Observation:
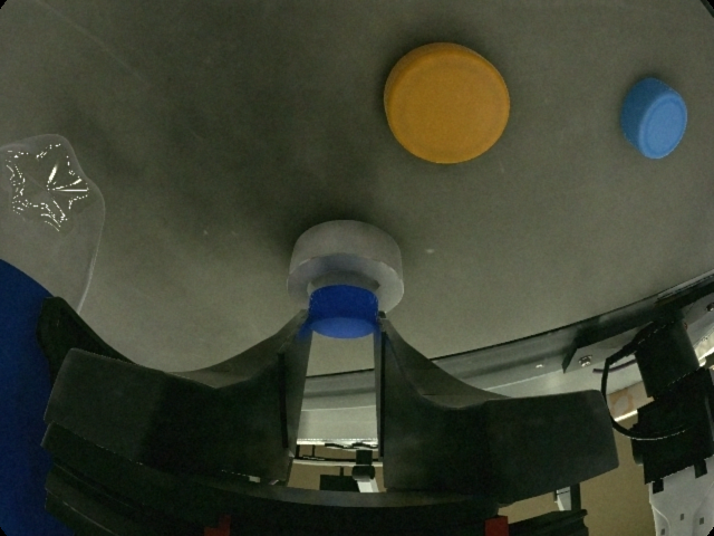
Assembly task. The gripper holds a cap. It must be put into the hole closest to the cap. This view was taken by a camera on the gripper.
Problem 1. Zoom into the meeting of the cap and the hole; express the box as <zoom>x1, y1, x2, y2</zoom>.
<zoom>290, 230, 420, 360</zoom>
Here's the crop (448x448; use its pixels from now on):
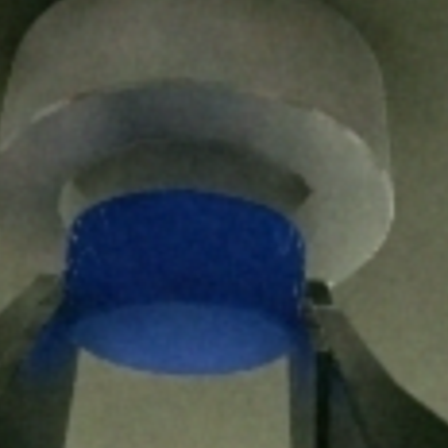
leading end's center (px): (186, 245)
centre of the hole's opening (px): (189, 218)
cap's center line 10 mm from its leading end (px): (182, 317)
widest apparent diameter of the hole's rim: 261 px
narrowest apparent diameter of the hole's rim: 147 px
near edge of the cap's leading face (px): (189, 190)
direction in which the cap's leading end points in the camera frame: [0.03, -0.86, 0.52]
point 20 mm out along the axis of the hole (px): (181, 352)
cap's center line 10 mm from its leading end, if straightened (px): (182, 312)
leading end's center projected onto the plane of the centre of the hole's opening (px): (188, 216)
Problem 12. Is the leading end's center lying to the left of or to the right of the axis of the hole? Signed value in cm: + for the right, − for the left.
-0.02
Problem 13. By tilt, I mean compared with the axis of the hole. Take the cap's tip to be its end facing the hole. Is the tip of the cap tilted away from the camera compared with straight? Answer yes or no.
no
